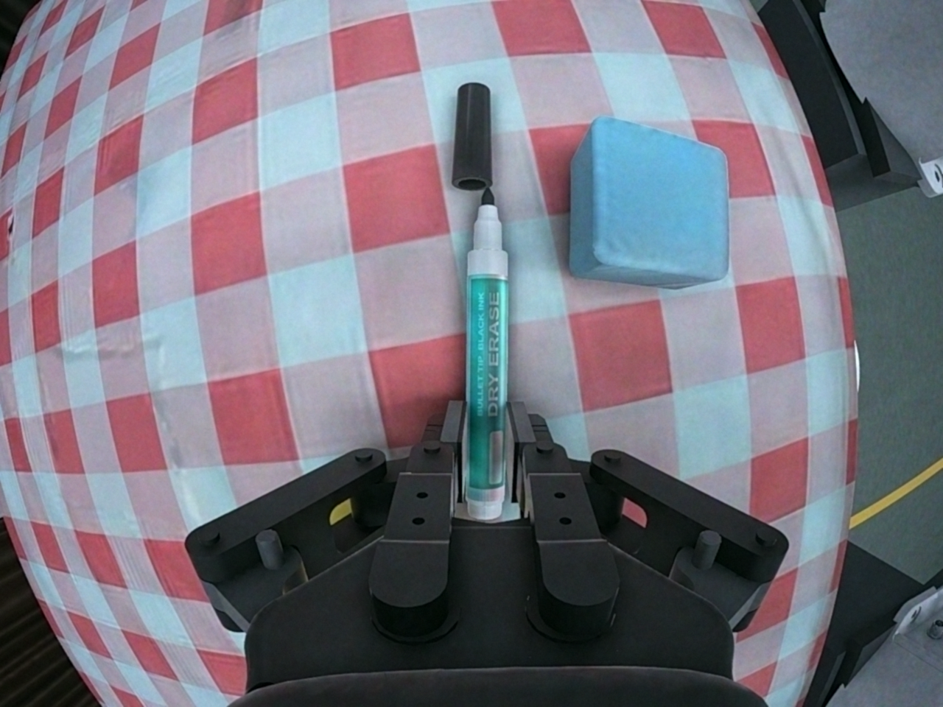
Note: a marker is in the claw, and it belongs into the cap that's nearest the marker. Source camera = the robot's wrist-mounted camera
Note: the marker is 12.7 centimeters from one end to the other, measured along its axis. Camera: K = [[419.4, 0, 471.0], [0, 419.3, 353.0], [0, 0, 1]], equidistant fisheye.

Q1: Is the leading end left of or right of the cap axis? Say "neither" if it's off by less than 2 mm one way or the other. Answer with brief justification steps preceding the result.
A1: Leading end at (487, 187), cap at (472, 184)
Gap along the axis ≈ 1.4 mm
Pushed straight in, it lands at (487, 184)
Its miss has a component of 15.8 px right
Scale that way ≈ 2.58 px/mm
Offset = 15.8 / 2.58 = 6.1 mm
Final answer: right
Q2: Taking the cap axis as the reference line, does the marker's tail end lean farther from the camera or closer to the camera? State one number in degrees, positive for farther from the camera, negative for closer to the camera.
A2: -1
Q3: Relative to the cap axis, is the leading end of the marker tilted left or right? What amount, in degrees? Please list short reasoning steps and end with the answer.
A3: Leading end at (487, 187)
50 mm back along its center line: (487, 315)
If it were straight, that would be at (486, 315)
The difference has a component of 1.3 px right
At about 2.69 px/mm, that's 1.3 / 2.69 = 0.5 mm
Its tail end leans asin(0.5 / 50) = 1° that way, so its leading end points left
Final answer: left, 1 degree
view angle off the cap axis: 69 degrees
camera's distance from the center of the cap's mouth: 16.7 cm
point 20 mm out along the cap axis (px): (471, 233)
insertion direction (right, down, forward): [0.02, -1.00, -0.04]
